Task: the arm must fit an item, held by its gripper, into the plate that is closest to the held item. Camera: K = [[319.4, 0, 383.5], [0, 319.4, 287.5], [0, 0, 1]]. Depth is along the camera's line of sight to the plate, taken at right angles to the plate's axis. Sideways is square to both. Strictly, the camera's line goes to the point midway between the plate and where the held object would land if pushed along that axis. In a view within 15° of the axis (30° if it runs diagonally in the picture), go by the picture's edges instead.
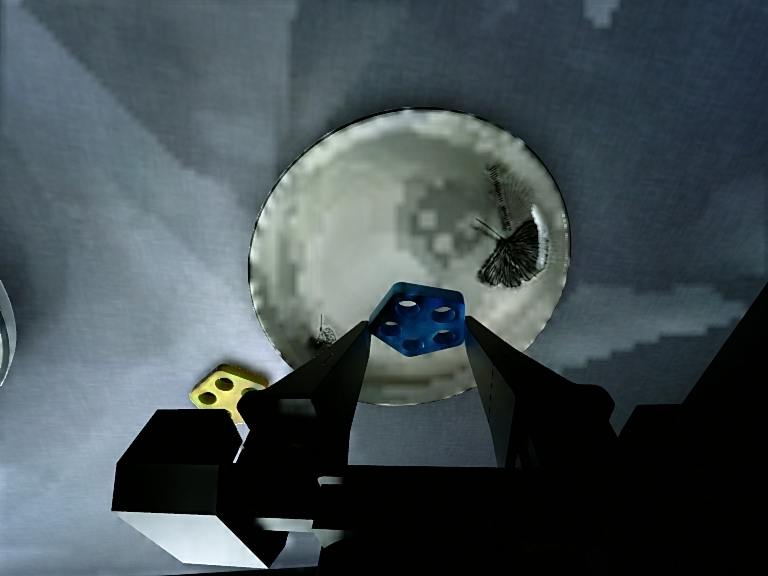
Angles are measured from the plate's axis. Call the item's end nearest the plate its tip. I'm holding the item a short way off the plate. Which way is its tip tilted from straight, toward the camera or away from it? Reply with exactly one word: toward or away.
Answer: toward

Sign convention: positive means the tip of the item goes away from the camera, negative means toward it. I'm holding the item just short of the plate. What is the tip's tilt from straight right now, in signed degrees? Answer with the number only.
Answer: -13

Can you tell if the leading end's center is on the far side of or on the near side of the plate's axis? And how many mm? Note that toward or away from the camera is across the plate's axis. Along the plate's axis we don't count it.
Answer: far side, 10.4 mm

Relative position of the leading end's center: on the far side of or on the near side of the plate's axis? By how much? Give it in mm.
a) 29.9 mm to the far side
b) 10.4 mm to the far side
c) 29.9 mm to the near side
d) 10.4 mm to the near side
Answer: b

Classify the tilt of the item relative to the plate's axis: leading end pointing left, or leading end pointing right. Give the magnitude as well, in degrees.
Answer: right, 14°
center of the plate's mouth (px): (415, 290)
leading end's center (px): (418, 316)
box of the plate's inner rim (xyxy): [253, 114, 565, 403]
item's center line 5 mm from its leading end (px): (418, 323)
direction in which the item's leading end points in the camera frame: [0.06, -0.69, 0.72]
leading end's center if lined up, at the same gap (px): (418, 298)
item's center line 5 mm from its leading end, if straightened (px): (420, 321)
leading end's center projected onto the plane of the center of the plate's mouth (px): (415, 306)
